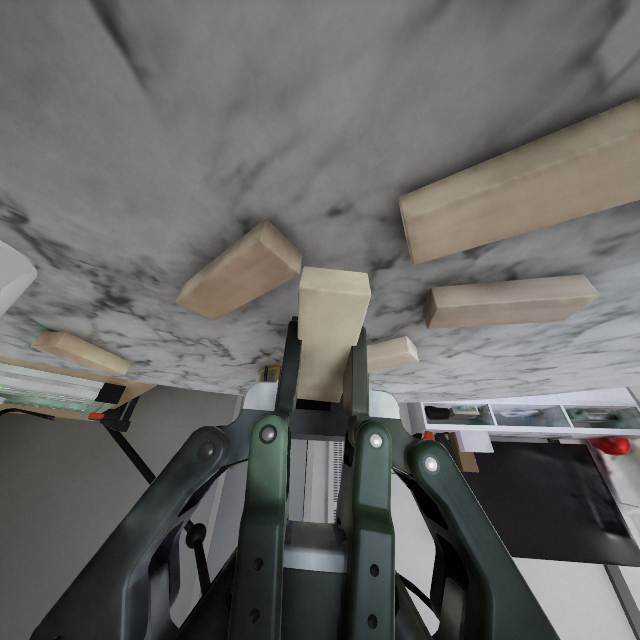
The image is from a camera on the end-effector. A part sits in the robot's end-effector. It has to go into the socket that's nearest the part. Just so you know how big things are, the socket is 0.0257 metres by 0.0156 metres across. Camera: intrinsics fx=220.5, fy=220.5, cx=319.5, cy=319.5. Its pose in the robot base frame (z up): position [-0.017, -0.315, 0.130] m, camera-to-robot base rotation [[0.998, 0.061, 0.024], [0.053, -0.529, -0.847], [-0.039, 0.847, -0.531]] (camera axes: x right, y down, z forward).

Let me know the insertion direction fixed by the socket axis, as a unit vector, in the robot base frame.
[0.00, -1.00, 0.00]
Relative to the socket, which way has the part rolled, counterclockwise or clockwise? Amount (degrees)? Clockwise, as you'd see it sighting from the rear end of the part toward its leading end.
clockwise, 2.3°
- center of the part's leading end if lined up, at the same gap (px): (314,393)
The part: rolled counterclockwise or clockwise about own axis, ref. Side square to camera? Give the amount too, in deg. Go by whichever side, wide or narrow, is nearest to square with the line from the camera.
counterclockwise, 3.8°
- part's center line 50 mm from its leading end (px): (327,329)
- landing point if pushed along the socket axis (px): (318,392)
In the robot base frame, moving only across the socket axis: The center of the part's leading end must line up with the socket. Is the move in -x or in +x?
-x
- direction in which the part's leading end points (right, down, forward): [-0.08, 0.74, 0.67]
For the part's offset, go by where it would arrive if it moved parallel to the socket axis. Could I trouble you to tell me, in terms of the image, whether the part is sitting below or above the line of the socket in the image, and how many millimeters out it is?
Above, 2.5 mm
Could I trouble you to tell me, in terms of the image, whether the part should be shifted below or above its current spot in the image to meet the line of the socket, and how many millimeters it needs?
Below, 2.5 mm
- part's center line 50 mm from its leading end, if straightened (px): (324,356)
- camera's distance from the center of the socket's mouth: 14.2 cm
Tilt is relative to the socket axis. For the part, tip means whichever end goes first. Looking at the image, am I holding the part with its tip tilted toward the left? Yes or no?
Yes
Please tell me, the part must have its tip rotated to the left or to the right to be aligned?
To the right.
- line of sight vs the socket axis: 13.0°
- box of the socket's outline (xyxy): [292, 382, 335, 411]
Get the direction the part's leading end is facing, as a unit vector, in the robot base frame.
[-0.02, -0.96, 0.27]
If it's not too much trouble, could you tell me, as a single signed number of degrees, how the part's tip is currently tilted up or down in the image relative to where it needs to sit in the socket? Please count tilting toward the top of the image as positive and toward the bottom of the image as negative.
-15.5°
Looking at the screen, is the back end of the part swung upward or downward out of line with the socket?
upward
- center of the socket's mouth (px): (314,396)
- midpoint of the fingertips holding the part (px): (326,330)
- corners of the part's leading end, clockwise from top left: (299,376), (339,380), (339,403), (295,398)
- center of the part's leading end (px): (318,389)
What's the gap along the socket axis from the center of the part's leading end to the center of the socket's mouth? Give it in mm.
Hard to tell when looking along the axis: probably 0 to 11 mm. A look from the side would help.
